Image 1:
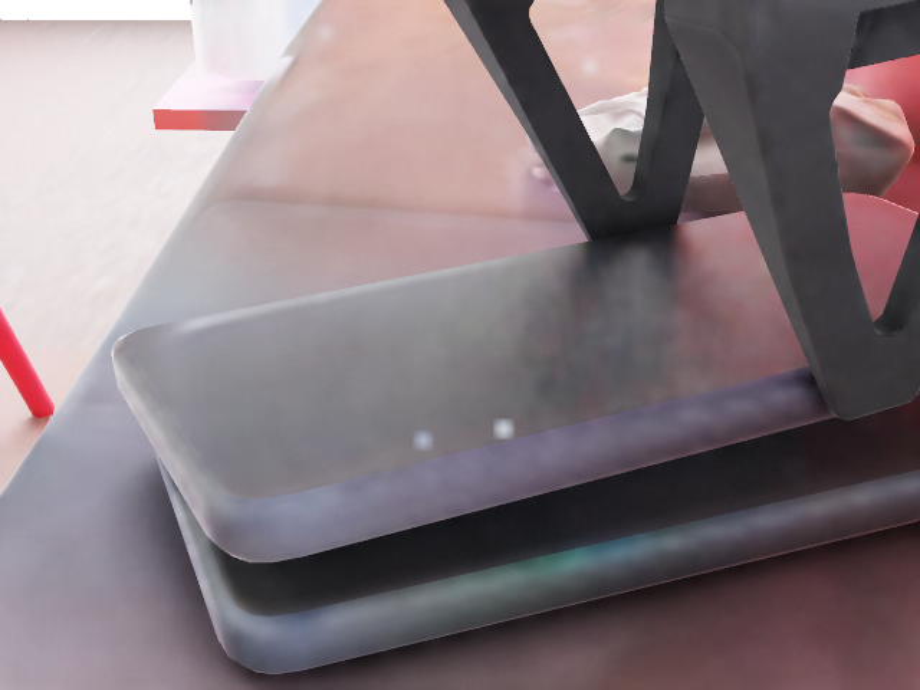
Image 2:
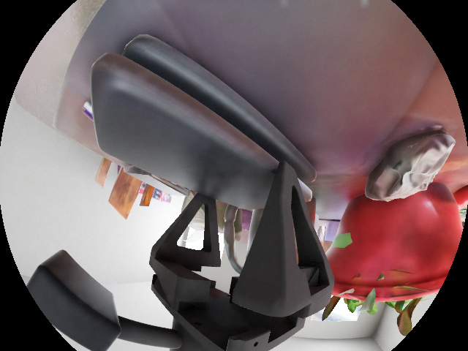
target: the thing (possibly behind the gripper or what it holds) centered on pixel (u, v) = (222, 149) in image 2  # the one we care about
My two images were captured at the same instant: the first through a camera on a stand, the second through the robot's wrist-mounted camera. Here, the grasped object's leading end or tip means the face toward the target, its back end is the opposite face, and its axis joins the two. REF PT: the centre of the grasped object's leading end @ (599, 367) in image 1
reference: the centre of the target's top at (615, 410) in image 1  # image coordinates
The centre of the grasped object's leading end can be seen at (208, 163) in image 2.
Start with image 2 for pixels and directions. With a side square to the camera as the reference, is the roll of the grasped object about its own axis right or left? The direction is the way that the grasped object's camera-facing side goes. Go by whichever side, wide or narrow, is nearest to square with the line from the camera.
right

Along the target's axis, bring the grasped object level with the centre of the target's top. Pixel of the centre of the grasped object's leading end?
(213, 147)

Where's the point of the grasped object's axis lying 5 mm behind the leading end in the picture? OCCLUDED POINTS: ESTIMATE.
(207, 169)

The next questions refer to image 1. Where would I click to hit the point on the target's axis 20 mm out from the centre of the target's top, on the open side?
(619, 316)

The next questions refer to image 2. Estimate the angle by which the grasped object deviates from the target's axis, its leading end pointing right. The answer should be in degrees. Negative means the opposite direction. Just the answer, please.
-2.2

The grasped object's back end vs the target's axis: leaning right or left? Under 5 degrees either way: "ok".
ok

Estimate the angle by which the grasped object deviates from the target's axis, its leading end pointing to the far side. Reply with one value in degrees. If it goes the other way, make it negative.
6.8

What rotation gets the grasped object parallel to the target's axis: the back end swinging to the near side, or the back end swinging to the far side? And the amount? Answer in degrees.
6.8 degrees to the far side

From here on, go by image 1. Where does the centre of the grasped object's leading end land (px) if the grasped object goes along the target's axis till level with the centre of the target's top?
(597, 426)

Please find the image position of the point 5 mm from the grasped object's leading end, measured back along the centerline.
(598, 341)

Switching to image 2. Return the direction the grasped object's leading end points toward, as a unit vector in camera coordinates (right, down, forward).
[0.13, -0.90, 0.42]

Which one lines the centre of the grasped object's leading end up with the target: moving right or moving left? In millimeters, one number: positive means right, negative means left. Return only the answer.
6.8

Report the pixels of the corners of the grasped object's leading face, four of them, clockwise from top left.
(109, 46), (313, 190), (245, 202), (98, 135)

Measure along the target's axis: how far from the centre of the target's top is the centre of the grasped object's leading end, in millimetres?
12.6 mm

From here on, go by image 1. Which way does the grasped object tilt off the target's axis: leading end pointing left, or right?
right

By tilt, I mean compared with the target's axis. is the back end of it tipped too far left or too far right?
left
